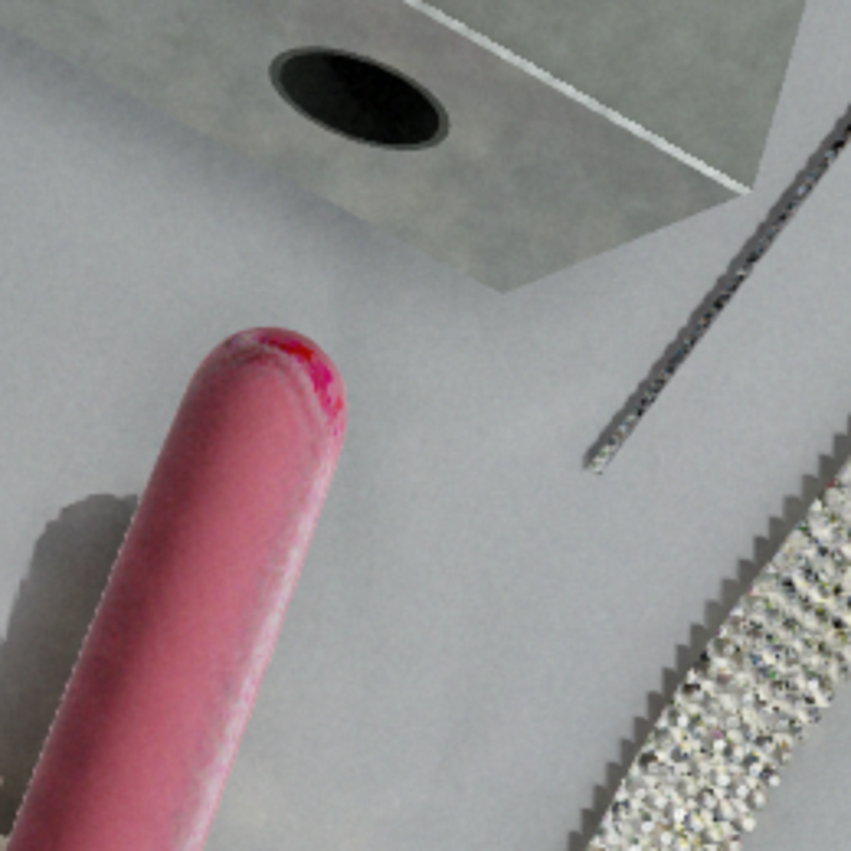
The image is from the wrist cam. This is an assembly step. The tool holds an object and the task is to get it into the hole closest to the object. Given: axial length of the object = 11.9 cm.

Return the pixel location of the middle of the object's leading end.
[293, 336]
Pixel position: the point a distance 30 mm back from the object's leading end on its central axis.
[165, 686]
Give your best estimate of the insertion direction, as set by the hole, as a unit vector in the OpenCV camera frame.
[0.36, -0.88, 0.31]
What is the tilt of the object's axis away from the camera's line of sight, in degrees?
67.0 deg
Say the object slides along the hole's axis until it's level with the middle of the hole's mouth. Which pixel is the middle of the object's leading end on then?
[374, 116]
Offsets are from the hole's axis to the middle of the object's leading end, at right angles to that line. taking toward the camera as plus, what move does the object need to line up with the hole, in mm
+1.8 mm
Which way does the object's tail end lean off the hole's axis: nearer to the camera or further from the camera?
Nearer
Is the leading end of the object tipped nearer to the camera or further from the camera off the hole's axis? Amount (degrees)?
Further, 1.8 deg
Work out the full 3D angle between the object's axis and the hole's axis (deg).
1.8 deg
